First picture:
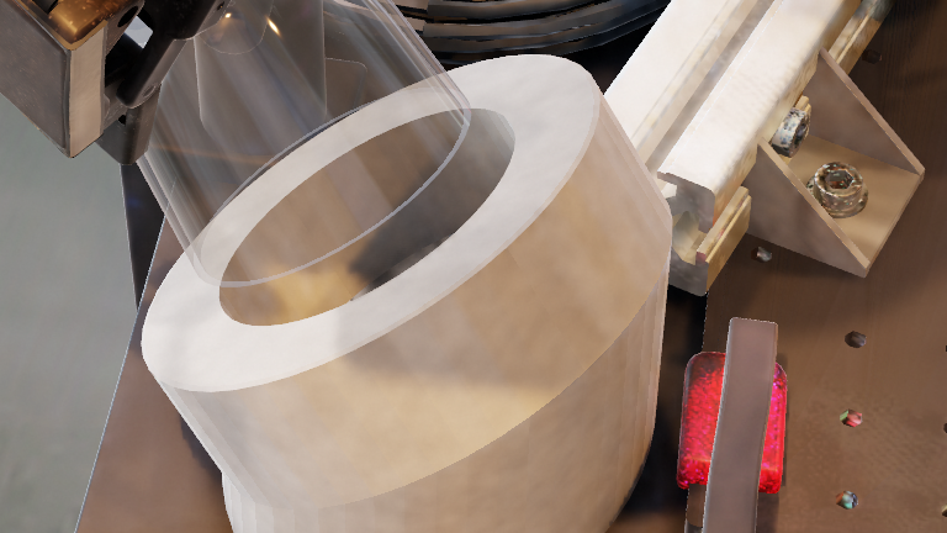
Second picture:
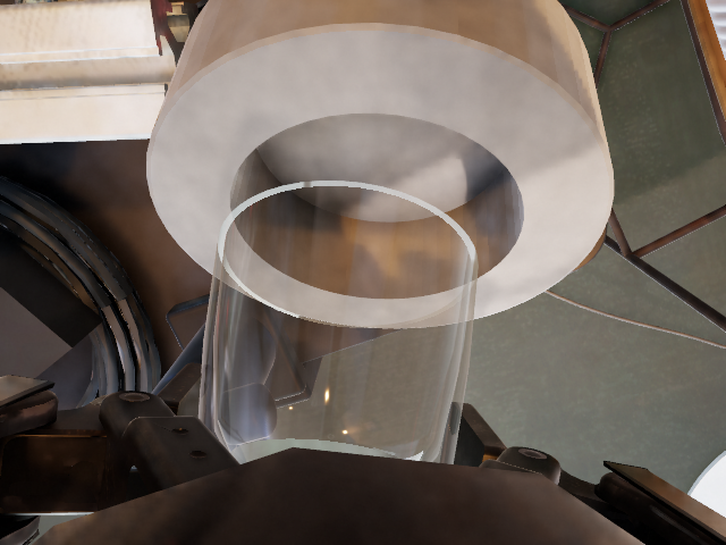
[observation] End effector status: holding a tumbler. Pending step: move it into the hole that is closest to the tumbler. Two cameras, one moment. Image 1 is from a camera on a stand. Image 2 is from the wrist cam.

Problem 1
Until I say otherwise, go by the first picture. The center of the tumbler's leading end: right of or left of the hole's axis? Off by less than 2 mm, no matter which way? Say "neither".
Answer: left
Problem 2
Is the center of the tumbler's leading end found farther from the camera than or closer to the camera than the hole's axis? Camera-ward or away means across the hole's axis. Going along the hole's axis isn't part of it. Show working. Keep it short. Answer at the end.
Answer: The first picture: leading end at (331, 184), hole at (365, 214)
The second picture: leading end at (347, 267), hole at (375, 224)
Let g be the gap along the axis, d the offset away from the first picture's camera, and s the offset to the right in the first picture
s ≈ -3.0 mm
In the first picture it looks 10.4 mm out along the axis: 0.92 g + 0.38 d = 10.4
In the second picture it looks -7.3 mm across the axis (right is positive): -0.54 d - 0.84 s = -7.3
Solving: g = 3.8 mm, d = 18.2 mm
So: farther
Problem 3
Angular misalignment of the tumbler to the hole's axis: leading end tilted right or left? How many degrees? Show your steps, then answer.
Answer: Leading end at (331, 184)
30 mm back along its center line: (266, 84)
If it were straight, that would be at (265, 85)
The difference has a component of 0.7 px right
At about 4.25 px/mm, that's 0.7 / 4.25 = 0.2 mm
Its rear end leans asin(0.2 / 30) = 0° that way
So: 0 degrees
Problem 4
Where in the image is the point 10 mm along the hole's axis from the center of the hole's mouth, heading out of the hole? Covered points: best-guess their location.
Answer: (343, 181)
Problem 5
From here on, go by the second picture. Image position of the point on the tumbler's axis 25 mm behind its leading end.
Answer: (338, 342)
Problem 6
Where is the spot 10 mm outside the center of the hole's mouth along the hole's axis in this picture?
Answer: (372, 254)
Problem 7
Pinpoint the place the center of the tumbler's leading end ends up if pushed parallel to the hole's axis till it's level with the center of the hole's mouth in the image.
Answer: (348, 257)
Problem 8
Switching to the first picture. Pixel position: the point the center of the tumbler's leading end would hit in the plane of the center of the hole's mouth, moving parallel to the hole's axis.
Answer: (338, 196)
